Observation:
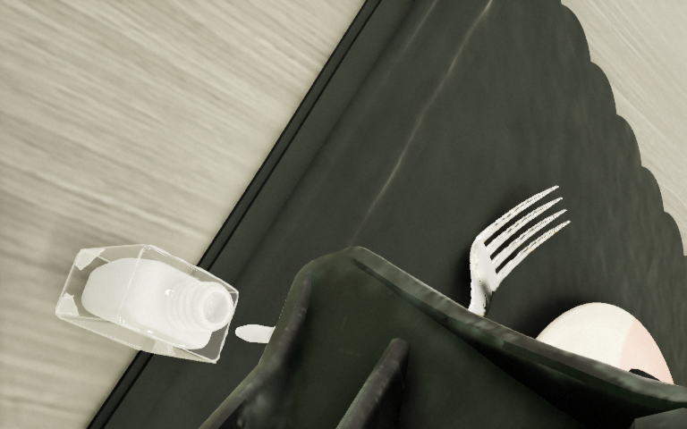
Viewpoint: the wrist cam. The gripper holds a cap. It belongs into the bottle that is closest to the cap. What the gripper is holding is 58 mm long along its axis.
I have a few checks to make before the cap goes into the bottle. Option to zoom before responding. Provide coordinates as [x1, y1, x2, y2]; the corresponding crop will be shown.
[110, 259, 280, 429]
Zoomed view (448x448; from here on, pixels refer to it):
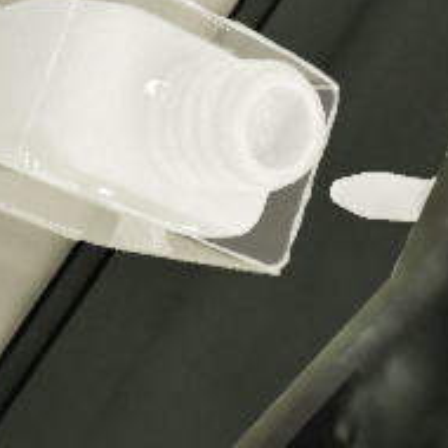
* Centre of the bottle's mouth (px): (281, 127)
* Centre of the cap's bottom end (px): (341, 191)
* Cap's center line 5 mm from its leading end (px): (381, 195)
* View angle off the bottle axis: 38°
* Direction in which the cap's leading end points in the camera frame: [-0.71, 0.02, 0.70]
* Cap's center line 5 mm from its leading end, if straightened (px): (381, 194)
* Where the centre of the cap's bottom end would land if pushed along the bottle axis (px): (231, 181)
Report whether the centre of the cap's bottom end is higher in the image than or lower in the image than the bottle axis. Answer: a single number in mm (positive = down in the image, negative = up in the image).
4.9
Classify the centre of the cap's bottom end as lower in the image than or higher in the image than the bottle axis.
Lower
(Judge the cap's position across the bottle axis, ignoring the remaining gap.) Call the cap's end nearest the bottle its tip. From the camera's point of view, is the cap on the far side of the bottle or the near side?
The near side
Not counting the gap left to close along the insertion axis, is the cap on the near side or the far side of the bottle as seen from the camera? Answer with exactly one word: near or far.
near
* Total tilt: 2°
